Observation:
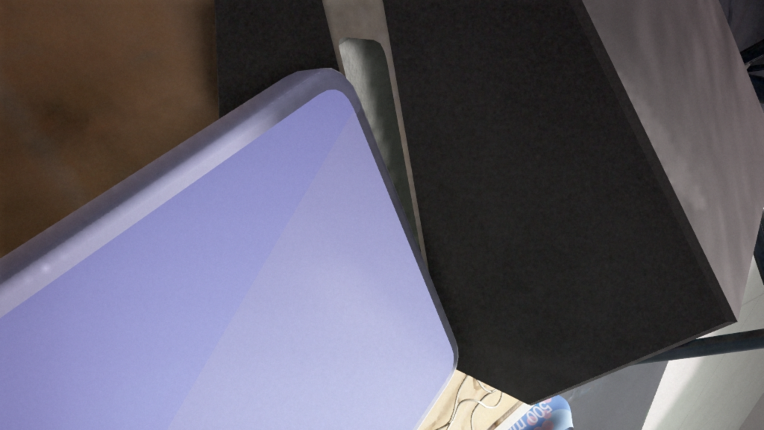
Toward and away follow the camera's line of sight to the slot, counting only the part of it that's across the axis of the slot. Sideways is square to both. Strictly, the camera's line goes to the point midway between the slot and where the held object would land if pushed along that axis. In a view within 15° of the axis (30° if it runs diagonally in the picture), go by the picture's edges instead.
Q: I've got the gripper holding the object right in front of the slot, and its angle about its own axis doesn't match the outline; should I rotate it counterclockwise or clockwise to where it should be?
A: Rotate it 12° clockwise.
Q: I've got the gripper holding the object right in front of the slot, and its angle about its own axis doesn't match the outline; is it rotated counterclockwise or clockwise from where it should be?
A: It's rotated 12° counterclockwise from where it should be.
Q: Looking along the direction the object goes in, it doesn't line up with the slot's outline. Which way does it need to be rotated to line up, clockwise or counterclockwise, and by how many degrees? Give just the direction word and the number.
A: clockwise 12
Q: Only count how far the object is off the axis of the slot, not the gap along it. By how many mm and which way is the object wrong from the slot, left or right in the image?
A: 3 mm right
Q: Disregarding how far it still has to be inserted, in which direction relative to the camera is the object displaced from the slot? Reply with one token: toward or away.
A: toward
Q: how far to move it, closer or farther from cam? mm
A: farther, 2 mm
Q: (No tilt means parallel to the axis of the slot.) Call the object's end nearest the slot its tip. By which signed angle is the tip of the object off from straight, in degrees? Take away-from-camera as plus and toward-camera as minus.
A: -2°
